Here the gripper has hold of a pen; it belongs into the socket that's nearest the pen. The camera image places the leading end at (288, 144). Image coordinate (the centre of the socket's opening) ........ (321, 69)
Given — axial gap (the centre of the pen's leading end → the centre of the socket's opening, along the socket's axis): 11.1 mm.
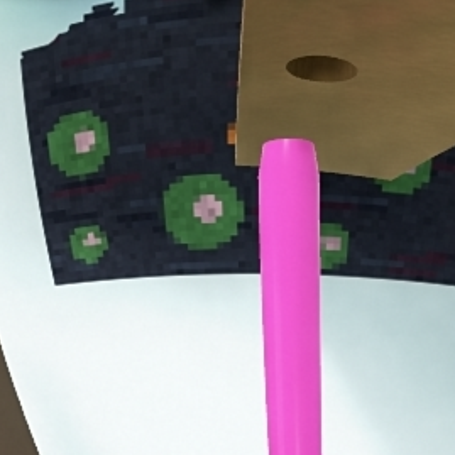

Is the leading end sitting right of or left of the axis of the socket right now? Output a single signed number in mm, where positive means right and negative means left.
-3.1
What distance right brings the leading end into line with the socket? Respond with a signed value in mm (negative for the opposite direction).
+3.1
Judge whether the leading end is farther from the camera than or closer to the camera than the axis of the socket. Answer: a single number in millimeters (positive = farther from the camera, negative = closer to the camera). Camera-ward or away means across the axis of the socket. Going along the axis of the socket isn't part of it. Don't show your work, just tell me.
-0.2
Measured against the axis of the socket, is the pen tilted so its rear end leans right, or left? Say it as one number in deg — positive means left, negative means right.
-5
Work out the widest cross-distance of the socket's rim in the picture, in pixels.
73 px
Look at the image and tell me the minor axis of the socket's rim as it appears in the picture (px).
26 px
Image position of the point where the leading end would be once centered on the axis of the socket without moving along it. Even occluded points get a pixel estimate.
(314, 146)
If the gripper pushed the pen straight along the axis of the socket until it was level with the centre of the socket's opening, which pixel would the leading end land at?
(295, 67)
